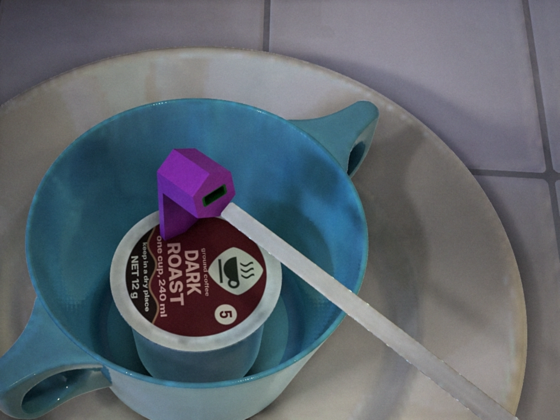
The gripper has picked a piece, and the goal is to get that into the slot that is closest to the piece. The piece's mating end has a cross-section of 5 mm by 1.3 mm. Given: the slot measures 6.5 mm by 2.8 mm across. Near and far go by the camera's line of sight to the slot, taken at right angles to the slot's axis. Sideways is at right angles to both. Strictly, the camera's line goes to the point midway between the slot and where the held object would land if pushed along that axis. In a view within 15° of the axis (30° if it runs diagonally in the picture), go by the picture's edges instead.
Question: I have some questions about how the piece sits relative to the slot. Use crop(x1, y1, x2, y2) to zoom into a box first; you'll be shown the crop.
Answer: crop(160, 130, 300, 270)
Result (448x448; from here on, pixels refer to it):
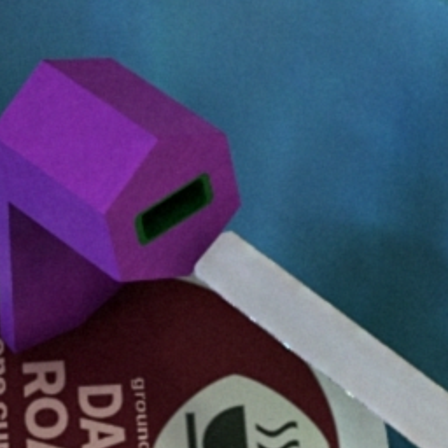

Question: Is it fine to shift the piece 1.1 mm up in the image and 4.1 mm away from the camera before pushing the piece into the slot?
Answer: No. That move goes the wrong way. Tilt the piece's rear end 2 deg up in the image, pivoting on its leading end. Twist it 27 deg clockwise, as seen from its rear end. Move the piece 1.1 mm up in the image and 4.1 mm towards the camera. Then slide it straight in.

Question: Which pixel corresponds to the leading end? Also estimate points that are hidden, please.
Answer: x=212, y=252

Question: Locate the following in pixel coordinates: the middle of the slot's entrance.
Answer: x=174, y=209

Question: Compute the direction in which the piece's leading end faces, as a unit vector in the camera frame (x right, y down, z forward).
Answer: [-0.62, -0.46, 0.63]

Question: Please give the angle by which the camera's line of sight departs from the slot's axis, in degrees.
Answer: 47 deg

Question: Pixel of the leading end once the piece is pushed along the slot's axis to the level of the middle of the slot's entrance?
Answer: x=193, y=239

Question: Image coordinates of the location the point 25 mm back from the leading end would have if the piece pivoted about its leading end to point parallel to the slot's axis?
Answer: x=405, y=388
